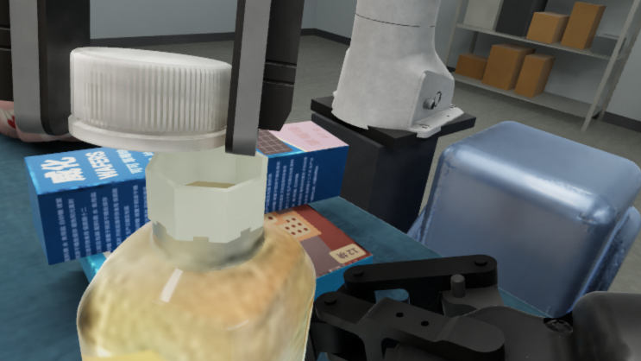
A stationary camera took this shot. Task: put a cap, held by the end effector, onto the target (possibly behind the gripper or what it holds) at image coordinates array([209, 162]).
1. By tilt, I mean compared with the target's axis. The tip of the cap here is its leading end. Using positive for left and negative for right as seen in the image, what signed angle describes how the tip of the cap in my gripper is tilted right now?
3°

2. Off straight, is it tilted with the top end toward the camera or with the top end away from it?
Top away

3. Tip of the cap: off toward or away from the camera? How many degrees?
Toward, 9°

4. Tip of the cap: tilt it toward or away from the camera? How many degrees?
Away, 9°

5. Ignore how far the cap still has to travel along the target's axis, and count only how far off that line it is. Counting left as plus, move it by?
-12.6 mm

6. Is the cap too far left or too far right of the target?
left
